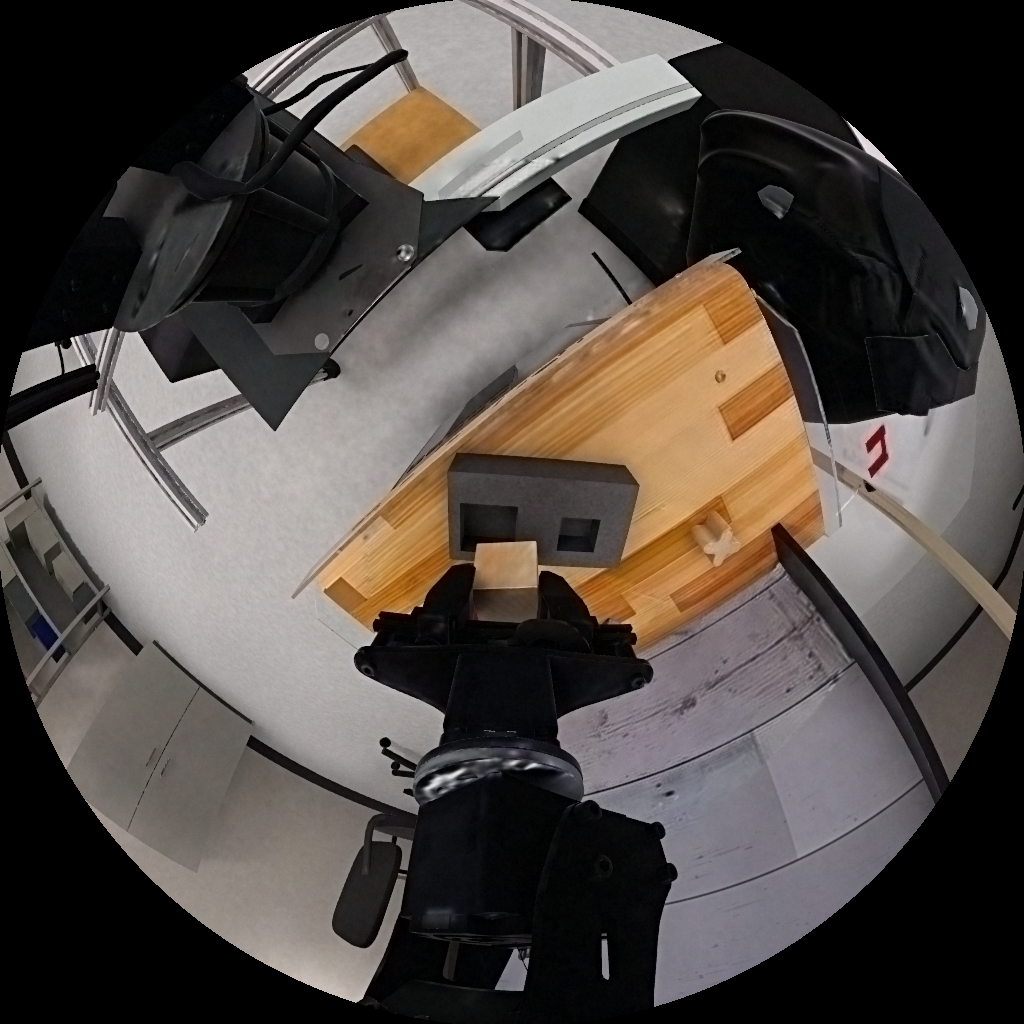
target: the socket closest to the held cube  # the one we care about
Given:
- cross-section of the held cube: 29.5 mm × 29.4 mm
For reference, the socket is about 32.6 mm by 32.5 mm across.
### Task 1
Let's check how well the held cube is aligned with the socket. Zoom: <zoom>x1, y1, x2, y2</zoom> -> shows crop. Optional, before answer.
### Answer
<zoom>420, 450, 610, 640</zoom>
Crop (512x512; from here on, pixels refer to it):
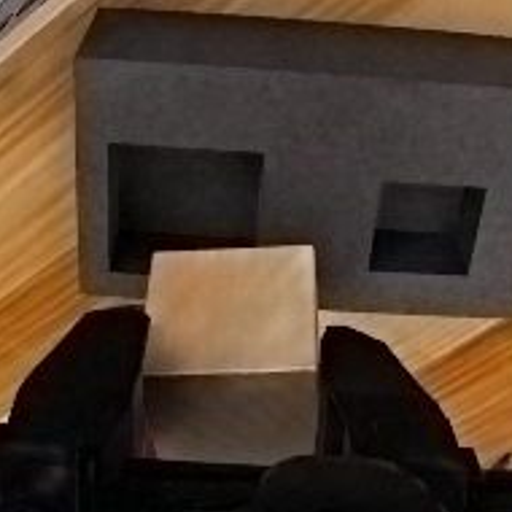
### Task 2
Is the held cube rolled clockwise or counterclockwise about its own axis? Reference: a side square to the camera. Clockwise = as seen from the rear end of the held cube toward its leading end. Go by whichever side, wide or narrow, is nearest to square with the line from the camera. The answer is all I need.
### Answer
counterclockwise
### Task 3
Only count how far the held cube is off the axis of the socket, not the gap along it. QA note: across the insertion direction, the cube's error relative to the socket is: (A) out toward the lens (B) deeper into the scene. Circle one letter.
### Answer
B
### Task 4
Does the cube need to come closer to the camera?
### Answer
Yes.
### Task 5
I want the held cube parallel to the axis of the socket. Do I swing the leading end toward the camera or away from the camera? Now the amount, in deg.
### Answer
10 degrees away
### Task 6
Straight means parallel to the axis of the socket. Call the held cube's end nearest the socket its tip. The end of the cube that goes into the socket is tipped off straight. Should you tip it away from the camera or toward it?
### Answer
away
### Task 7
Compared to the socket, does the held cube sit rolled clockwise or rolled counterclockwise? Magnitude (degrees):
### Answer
9 degrees counterclockwise
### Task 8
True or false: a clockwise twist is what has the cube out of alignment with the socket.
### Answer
False
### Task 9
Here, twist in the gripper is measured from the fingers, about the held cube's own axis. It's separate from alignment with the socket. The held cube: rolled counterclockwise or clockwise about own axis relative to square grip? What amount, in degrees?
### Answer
8 degrees counterclockwise
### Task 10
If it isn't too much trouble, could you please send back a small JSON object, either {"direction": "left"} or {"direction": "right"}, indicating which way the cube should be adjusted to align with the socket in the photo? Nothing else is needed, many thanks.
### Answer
{"direction": "left"}
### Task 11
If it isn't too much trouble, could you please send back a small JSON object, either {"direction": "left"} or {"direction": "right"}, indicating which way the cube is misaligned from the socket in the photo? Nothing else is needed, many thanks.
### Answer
{"direction": "right"}
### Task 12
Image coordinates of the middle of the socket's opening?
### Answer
[183, 215]
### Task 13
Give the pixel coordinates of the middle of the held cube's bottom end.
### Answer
[240, 302]
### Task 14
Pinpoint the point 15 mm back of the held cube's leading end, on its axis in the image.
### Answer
[237, 362]
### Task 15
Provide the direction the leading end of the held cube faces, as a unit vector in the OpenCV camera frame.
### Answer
[0.03, -0.62, 0.79]
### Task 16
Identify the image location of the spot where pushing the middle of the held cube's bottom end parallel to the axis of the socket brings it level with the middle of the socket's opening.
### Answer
[243, 229]
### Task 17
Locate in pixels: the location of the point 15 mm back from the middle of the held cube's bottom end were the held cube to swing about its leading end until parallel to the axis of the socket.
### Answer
[238, 352]
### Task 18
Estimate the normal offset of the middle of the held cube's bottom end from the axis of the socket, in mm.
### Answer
13.2
